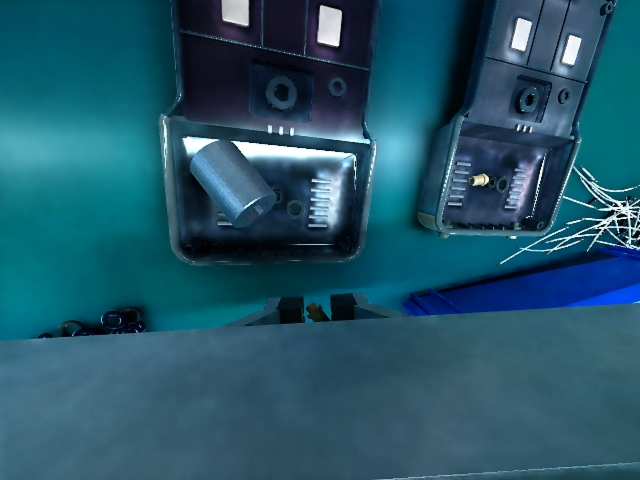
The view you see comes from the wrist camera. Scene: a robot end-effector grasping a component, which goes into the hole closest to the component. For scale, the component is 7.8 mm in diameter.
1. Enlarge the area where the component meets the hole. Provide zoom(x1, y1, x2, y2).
zoom(170, 160, 360, 350)
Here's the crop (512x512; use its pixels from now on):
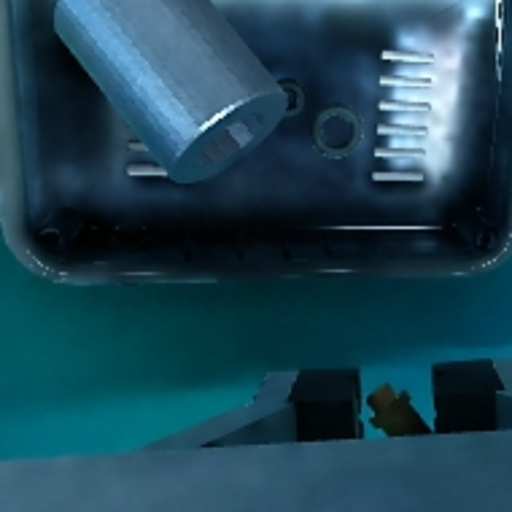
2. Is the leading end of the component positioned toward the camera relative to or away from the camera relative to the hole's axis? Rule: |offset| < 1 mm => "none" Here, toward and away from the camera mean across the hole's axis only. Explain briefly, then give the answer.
Leading end at (375, 390), hole at (232, 139)
Gap along the axis ≈ 44.8 mm
Pushed straight in, it lands at (209, 180)
Its miss has a component of 19.5 px away from the camera
Scale that way ≈ 1.89 px/mm
Offset = 19.5 / 1.89 = 10.3 mm
Answer: away
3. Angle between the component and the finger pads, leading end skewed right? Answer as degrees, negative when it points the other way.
-37
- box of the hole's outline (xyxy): [199, 113, 264, 164]
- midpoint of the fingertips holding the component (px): (398, 406)
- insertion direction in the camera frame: [-0.63, -0.77, 0.07]
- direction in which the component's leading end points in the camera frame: [-0.64, -0.76, 0.13]
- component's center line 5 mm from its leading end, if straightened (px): (394, 414)
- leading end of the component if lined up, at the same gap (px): (413, 367)
